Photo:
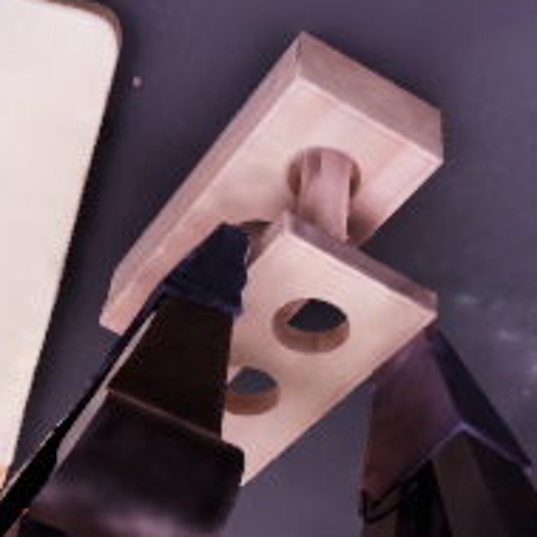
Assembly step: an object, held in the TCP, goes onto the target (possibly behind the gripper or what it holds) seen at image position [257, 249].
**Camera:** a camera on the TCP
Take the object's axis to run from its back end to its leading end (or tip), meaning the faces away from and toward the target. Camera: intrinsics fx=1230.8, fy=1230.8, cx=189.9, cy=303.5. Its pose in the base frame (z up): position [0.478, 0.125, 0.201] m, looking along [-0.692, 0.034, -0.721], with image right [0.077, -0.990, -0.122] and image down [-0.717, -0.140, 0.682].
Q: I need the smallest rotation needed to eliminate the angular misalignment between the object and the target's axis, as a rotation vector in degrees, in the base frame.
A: [0, 1, 0]
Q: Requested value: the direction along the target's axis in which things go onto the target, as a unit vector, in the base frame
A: [0.00, 0.00, -1.00]
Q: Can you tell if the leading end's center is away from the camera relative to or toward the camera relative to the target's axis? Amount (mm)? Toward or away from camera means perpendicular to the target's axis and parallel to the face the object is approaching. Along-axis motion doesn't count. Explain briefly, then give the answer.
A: Leading end at (242, 370), target at (257, 249)
Gap along the axis ≈ 21.7 mm
Pushed straight on, it lands at (252, 286)
Its miss has a component of 37.1 px away from the camera
Scale that way ≈ 4.08 px/mm
Offset = 37.1 / 4.08 = 9.1 mm
Answer: away, 9.1 mm
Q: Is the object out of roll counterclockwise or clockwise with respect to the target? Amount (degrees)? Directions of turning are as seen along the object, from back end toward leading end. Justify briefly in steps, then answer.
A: Across its leading end, its midline runs from (171, 334) to (310, 405)
Matched to the target, that would run from (170, 334) to (310, 405)
So it's rolled about 1° clockwise
Answer: clockwise, 1 deg
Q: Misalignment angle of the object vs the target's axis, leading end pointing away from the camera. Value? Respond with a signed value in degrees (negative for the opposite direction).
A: -1
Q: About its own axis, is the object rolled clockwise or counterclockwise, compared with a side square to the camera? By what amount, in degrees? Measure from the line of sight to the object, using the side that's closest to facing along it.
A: clockwise, 28 deg
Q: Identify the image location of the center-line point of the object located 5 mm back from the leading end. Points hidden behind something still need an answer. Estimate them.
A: (239, 392)
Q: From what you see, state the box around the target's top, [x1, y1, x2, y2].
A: [96, 73, 446, 388]
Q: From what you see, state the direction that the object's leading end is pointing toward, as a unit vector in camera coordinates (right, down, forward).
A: [0.13, -0.69, 0.71]
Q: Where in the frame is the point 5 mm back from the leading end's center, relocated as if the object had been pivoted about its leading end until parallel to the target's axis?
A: (239, 392)
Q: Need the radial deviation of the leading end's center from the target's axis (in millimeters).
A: 9.1 mm
